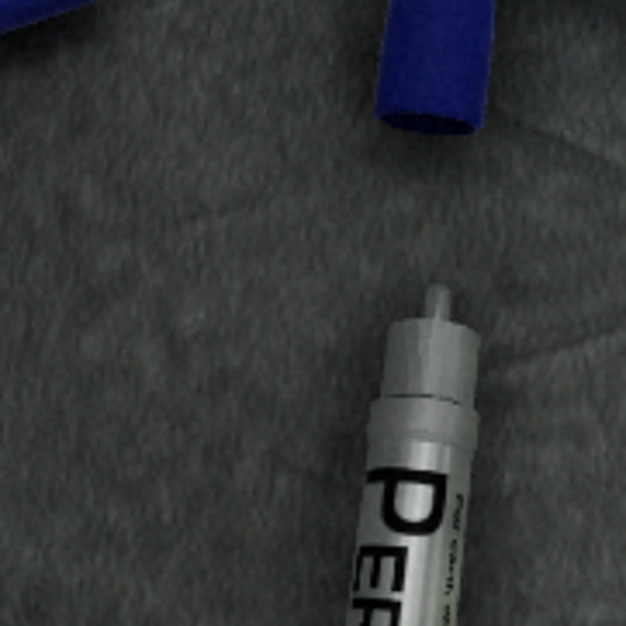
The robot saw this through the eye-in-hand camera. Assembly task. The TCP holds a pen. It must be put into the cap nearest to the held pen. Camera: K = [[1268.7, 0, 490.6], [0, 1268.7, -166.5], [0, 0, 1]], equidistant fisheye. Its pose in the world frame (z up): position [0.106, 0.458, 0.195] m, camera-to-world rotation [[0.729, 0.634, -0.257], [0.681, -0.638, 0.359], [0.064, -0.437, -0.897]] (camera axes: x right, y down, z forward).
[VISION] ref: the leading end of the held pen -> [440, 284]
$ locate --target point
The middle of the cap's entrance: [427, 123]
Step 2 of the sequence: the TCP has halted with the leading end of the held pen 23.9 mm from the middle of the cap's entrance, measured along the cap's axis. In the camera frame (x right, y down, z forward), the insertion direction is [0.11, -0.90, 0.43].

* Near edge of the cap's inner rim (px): [427, 113]
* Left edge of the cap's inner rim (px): [379, 117]
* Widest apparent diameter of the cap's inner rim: 95 px
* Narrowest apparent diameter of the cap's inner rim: 20 px
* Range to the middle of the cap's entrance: 19.1 cm
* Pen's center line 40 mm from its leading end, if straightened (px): [407, 555]
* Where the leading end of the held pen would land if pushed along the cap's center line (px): [458, 126]
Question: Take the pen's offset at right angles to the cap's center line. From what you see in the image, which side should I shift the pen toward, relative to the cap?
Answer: The left
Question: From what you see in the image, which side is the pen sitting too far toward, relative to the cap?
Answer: The right
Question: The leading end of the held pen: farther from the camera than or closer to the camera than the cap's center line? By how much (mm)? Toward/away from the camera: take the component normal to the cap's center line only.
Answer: Can't tell exactly from this view: somewhere between 4 mm closer and 7 mm farther. A closer look or another angle would help.
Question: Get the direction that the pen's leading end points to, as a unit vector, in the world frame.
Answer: [-0.58, 0.77, -0.26]
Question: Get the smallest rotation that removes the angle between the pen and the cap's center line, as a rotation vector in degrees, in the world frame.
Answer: [12, 9, 0]
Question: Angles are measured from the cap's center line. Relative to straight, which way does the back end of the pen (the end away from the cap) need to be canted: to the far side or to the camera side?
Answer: Far side
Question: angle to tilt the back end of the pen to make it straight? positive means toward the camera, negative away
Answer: -16°
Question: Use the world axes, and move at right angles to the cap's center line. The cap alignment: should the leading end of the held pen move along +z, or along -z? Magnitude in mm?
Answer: Unclear from this view: somewhere between 6 mm -z and 5 mm +z. I'd look again from closer, or from another side.
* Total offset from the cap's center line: 5 mm
